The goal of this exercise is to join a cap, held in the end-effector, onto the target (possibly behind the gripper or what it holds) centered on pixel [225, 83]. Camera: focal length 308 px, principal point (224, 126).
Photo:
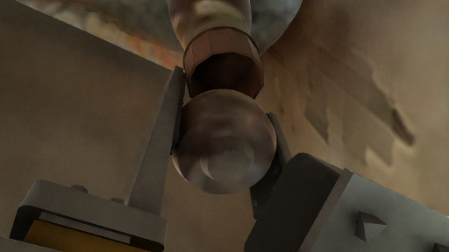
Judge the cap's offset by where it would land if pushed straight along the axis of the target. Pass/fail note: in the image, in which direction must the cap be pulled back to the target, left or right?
Right
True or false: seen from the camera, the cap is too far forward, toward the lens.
False
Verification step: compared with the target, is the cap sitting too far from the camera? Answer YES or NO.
YES
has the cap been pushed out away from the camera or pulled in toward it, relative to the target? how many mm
pushed out away from the camera, 9.9 mm
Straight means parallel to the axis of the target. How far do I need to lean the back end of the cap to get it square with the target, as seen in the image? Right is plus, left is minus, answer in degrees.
-3°
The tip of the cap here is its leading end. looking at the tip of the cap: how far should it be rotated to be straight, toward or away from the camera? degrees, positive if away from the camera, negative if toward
-19°
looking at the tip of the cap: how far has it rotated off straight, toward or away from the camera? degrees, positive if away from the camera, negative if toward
+19°
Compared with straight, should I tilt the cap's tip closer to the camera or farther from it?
Closer to the camera.
